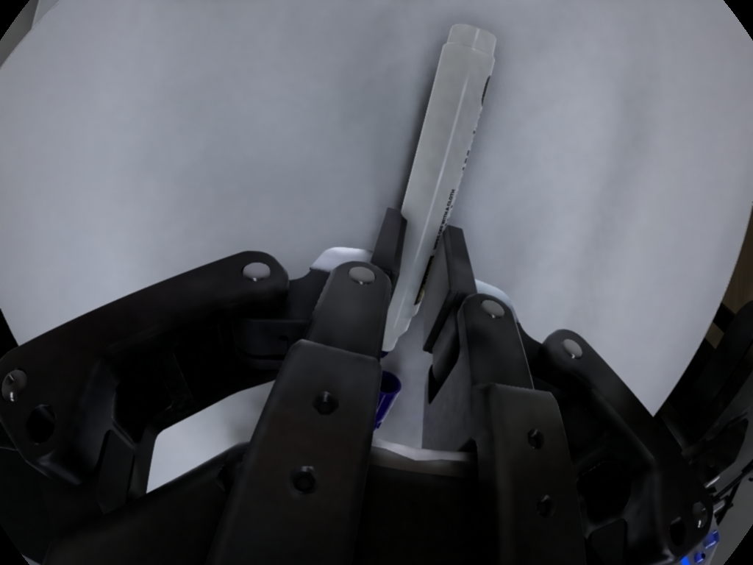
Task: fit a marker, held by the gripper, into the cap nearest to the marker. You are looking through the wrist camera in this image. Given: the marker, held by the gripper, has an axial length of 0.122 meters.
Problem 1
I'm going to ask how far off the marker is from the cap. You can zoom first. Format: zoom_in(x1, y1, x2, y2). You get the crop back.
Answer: zoom_in(310, 290, 420, 400)
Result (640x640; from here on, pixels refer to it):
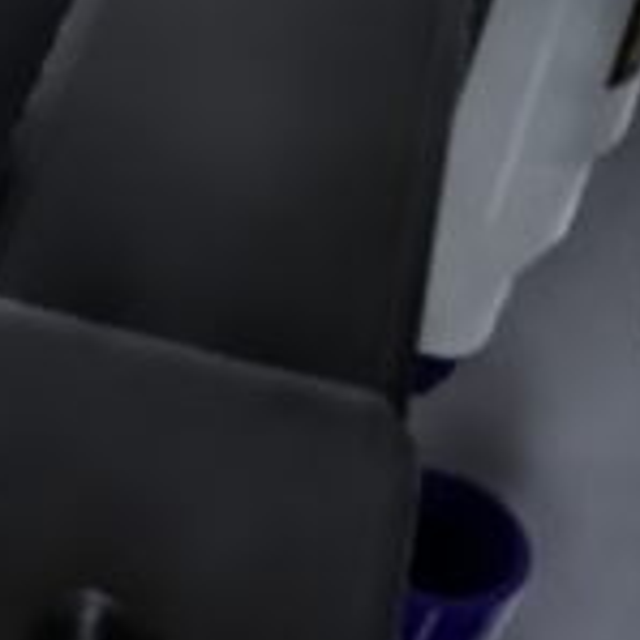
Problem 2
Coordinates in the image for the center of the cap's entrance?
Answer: (438, 535)
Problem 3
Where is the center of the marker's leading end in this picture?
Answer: (416, 390)
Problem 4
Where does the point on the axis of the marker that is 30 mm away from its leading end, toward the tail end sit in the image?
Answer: (518, 68)
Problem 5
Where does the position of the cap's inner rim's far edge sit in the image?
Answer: (459, 483)
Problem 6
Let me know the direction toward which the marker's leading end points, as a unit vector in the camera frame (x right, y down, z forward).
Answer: [-0.20, 0.82, 0.54]
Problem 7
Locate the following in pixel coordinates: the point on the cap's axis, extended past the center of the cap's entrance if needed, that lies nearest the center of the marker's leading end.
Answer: (504, 389)
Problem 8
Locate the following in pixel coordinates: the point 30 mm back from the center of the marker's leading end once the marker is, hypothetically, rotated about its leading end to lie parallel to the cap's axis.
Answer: (549, 54)
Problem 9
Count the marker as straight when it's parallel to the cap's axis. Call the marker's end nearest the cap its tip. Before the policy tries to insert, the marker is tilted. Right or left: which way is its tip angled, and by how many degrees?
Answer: Right, 2.7 degrees
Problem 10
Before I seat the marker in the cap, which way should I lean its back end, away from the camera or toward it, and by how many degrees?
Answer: Away from the camera, by 5.5 degrees.
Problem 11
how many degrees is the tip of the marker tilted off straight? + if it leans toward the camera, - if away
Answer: -5.5°
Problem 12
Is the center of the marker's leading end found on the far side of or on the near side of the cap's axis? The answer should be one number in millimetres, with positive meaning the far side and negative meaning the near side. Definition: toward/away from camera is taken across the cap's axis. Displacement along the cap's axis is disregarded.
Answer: -4
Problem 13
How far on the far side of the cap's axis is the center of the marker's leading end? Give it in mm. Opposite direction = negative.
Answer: -4
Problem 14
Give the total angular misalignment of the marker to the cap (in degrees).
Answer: 6.1 degrees
